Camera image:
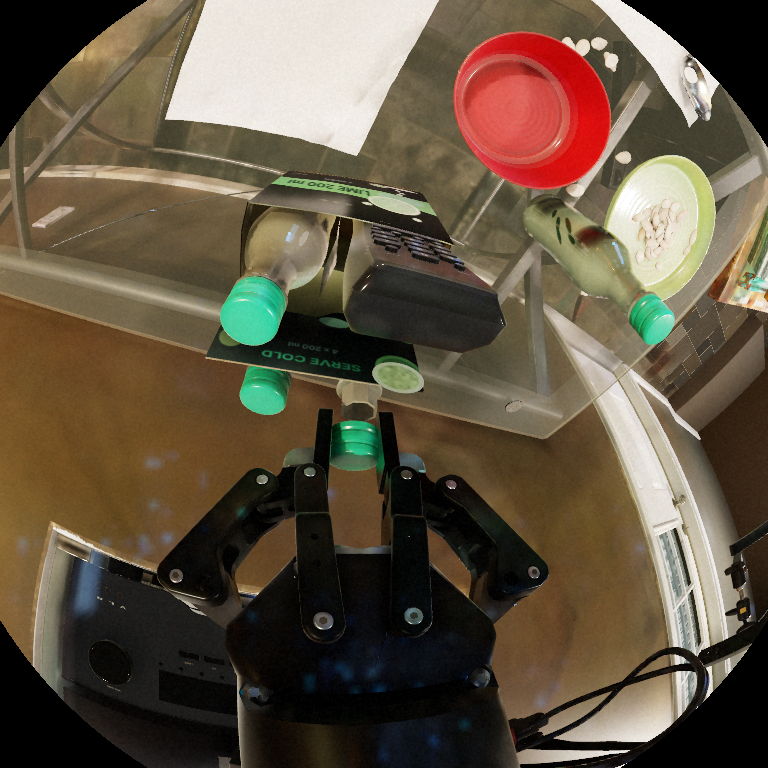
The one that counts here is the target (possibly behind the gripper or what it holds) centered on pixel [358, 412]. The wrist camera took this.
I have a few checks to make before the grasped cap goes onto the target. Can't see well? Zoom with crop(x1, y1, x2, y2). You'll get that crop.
crop(270, 390, 380, 500)
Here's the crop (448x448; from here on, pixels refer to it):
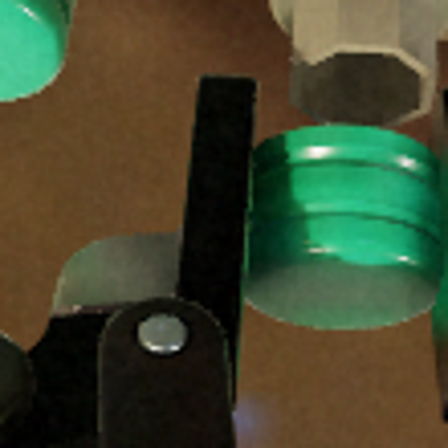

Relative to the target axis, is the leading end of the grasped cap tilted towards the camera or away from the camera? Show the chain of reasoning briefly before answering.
Leading end at (342, 173)
10 mm back along its center line: (341, 246)
If it were straight, that would be at (340, 243)
The difference has a component of 3.3 px away from the camera
At about 4.0 px/mm, that's 3.3 / 4.0 = 0.8 mm
Its tail end leans asin(0.8 / 10) = 5° that way, so its leading end points towards the camera
So: towards

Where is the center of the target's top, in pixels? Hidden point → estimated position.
(362, 89)

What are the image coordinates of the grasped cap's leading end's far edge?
(342, 217)

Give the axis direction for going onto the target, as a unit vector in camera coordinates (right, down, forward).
[-0.04, -0.75, 0.66]

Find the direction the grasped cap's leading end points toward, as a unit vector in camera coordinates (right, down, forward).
[-0.04, -0.80, 0.59]

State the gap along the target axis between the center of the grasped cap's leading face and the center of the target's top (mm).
13.6 mm

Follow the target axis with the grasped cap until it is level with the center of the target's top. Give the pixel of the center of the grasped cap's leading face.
(344, 85)
